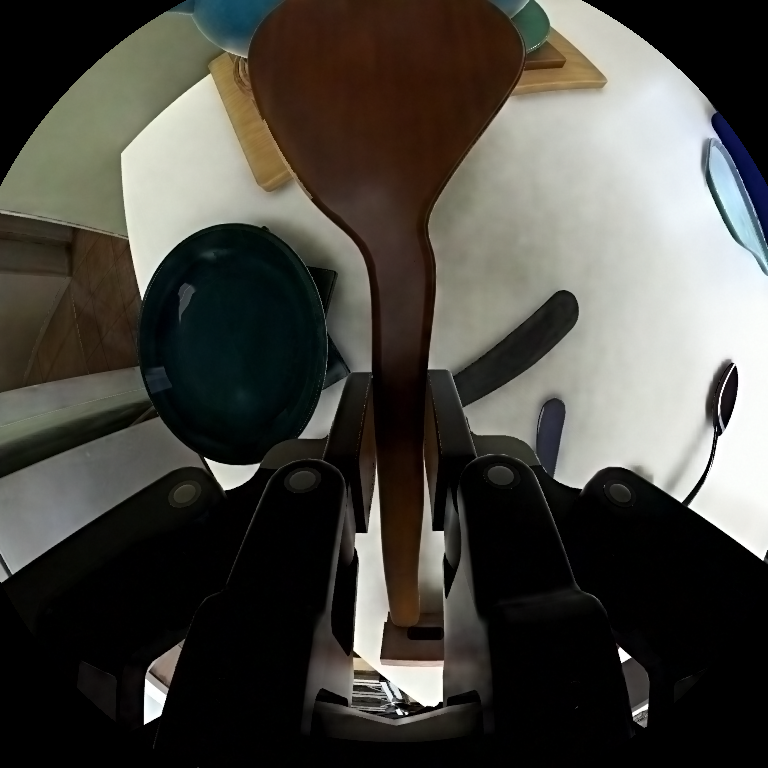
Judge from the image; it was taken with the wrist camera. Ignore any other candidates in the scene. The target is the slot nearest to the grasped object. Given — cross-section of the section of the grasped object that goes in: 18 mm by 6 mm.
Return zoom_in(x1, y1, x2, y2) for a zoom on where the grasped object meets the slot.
zoom_in(350, 560, 470, 680)
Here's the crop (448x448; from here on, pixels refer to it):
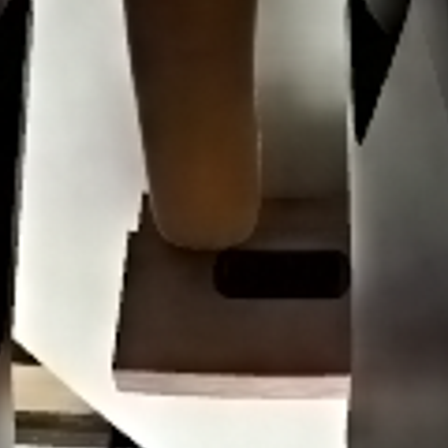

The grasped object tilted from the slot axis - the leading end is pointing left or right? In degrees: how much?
0 deg

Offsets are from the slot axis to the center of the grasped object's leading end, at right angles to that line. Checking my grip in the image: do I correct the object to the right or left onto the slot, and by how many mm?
Right, 14.9 mm

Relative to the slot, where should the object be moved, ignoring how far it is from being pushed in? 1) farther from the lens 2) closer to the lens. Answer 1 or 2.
2

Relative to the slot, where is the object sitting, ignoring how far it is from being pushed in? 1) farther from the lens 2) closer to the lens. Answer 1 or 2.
1

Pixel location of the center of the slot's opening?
[282, 274]

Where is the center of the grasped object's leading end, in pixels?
[205, 237]

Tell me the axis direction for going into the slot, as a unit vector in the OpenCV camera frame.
[0.04, 0.90, 0.43]

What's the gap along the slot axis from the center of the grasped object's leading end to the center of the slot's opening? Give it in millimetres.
Unclear from this far: probably 0 to 6 mm. A closer look would help.

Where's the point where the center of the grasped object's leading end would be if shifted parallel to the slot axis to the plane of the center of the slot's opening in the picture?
[205, 238]

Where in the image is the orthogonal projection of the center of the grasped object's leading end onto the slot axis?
[282, 273]

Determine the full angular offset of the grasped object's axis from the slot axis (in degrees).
1 deg
